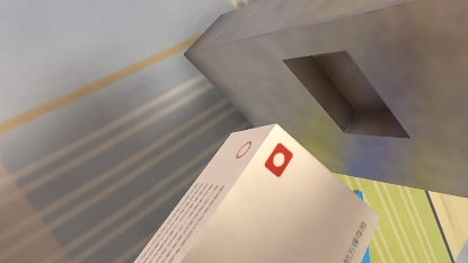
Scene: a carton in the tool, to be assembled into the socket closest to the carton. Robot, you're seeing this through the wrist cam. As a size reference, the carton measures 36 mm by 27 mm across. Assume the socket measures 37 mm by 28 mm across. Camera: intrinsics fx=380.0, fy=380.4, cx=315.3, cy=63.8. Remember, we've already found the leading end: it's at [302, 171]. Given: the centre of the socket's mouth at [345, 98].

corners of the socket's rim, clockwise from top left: [281, 59], [346, 50], [411, 138], [344, 133]
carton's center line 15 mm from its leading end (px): [270, 225]
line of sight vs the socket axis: 61°
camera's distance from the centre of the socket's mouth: 11.8 cm
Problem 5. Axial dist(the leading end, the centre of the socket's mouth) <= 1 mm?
no
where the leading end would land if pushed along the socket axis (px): [350, 91]
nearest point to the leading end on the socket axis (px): [298, 176]
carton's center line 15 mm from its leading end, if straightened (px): [270, 225]
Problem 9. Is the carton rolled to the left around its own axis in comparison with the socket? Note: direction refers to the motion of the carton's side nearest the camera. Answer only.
yes
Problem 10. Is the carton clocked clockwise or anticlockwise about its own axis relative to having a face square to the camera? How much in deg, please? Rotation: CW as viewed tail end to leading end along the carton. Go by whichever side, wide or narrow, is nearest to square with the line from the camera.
26° clockwise
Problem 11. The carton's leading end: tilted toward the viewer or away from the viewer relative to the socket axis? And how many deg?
1° away
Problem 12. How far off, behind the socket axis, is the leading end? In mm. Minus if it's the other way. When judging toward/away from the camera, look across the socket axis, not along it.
-5.2
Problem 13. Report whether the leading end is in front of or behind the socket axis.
in front
